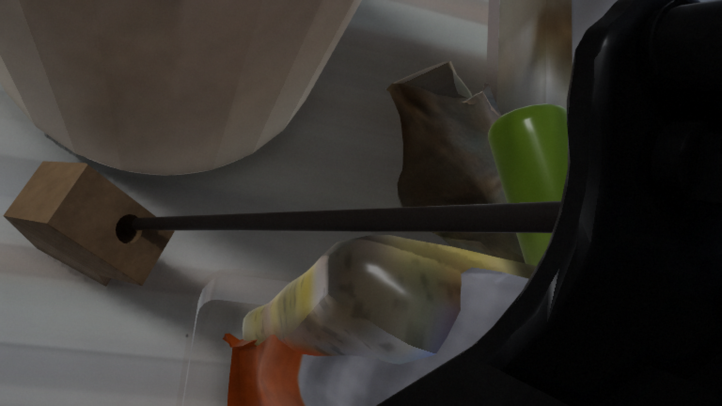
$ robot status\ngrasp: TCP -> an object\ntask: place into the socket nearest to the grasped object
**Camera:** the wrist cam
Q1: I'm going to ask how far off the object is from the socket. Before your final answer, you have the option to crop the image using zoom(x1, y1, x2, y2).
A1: zoom(80, 170, 180, 270)
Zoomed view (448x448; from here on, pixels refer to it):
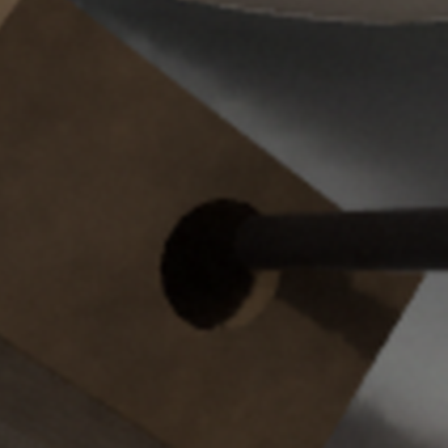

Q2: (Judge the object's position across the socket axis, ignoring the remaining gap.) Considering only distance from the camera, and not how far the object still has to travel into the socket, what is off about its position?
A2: It is too far from the camera
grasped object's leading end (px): (256, 242)
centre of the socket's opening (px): (222, 265)
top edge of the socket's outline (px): (234, 198)
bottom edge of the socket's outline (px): (209, 332)
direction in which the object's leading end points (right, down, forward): [-0.80, 0.03, 0.60]
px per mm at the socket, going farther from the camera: 11.7
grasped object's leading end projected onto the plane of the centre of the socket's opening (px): (249, 241)
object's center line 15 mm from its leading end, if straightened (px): (371, 259)
